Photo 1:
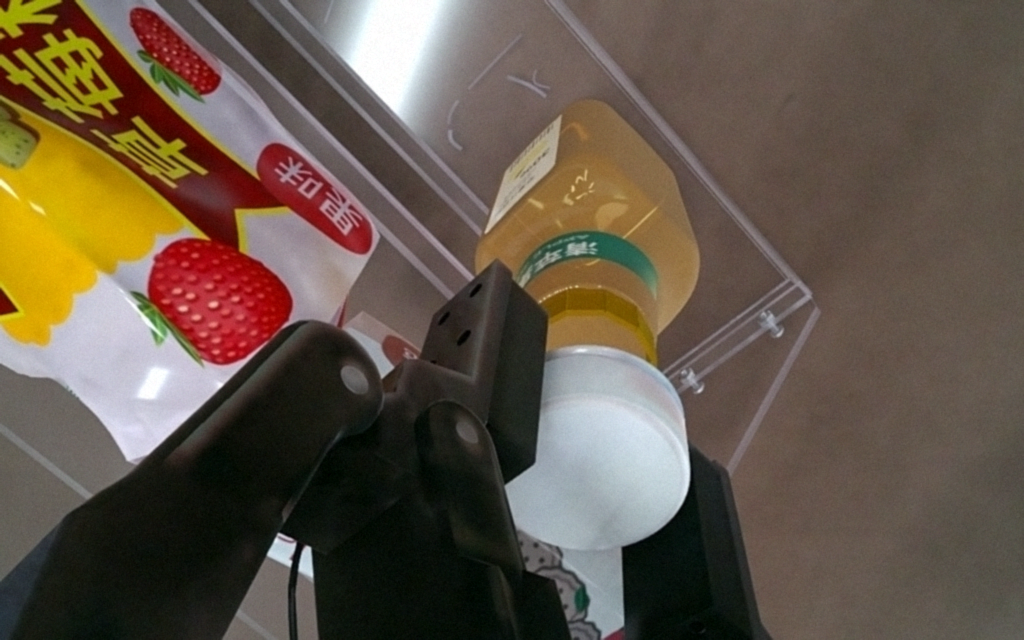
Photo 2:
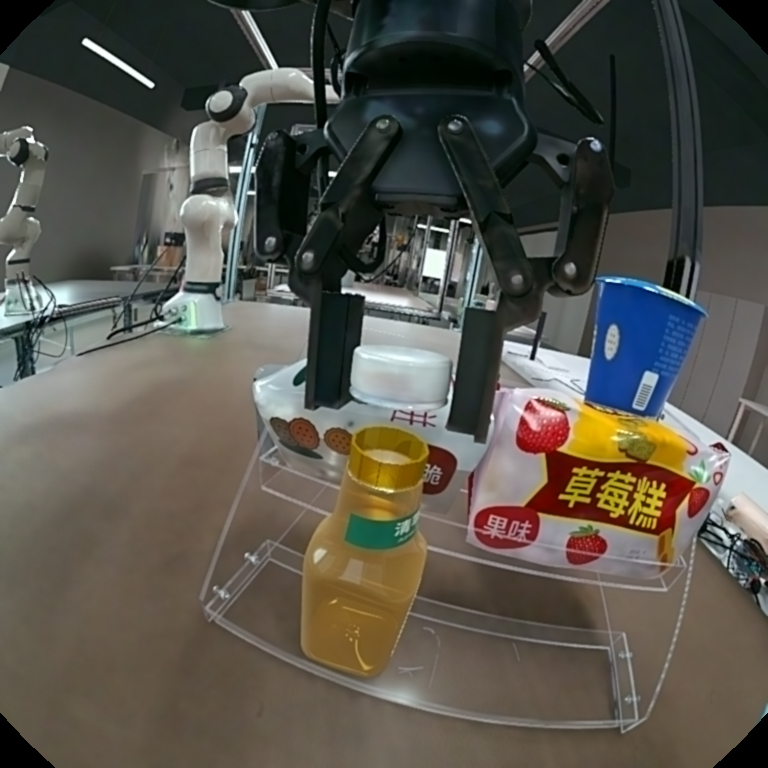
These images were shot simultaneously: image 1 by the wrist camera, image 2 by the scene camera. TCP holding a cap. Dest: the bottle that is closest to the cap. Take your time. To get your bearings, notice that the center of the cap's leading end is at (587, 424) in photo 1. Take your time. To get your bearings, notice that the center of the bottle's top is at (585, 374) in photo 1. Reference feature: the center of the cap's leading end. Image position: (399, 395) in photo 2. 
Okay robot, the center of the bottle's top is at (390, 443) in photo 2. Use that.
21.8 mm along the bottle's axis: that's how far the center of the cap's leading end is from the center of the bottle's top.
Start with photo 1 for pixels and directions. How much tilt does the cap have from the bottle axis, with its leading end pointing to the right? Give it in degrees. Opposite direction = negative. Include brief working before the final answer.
Leading end at (587, 424)
10 mm back along its center line: (586, 456)
If it were straight, that would be at (586, 451)
The difference has a component of 0.3 px to the left
At about 5.19 px/mm, that's 0.3 / 5.19 = 0.1 mm
Its tail end leans asin(0.1 / 10) = 1° that way, so its leading end points to the right
Final answer: +1
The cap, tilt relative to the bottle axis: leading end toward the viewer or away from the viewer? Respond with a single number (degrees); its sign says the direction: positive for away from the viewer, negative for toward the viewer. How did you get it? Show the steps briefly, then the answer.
If it were straight, the cap would be seen about 32° from end-on
It's seen about 38° from end-on
Its tail end leans 38 - 32 = 6° away from the viewer, so its leading end points toward the viewer
Final answer: -6
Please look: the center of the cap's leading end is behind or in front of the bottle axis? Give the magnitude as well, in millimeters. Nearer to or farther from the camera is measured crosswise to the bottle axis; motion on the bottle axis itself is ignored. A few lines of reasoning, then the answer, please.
Photo 1: leading end at (587, 424), bottle at (585, 374)
Photo 2: leading end at (399, 395), bottle at (390, 443)
Let g be the gap along the axis, d the offset away from photo 1's camera, and s the offset to the right in photo 1
s ≈ 0.5 mm
In photo 1 it looks 10.2 mm out along the axis: 0.48 g + 0.88 d = 10.2
In photo 2 it looks 19.0 mm out along the axis: 0.88 g + 0.38 d - 0.28 s = 19.0
Solving: g = 21.9 mm, d = -0.4 mm
Final answer: 0.4 mm in front
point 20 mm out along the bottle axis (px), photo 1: (584, 420)
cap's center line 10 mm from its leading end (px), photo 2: (402, 370)
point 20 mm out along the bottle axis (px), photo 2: (398, 399)
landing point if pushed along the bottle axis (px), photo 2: (389, 443)
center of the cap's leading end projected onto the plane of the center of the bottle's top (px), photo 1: (587, 373)
